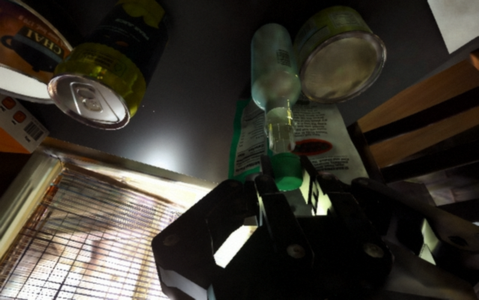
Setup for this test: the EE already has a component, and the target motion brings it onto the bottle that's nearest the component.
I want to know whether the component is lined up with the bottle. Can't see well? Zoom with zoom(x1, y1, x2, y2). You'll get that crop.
zoom(230, 110, 330, 210)
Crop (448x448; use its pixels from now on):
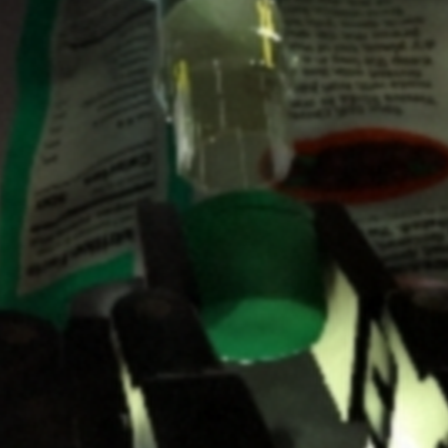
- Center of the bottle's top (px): (235, 164)
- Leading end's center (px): (243, 229)
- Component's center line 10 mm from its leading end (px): (249, 279)
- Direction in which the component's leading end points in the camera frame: [0.02, -0.81, 0.59]
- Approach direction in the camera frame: [0.03, -0.81, 0.59]
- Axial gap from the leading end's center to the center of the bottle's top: 9.1 mm
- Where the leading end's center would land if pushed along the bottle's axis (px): (238, 186)
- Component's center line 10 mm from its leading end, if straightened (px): (249, 279)
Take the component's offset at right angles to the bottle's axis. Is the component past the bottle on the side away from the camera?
Yes
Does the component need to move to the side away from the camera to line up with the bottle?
No
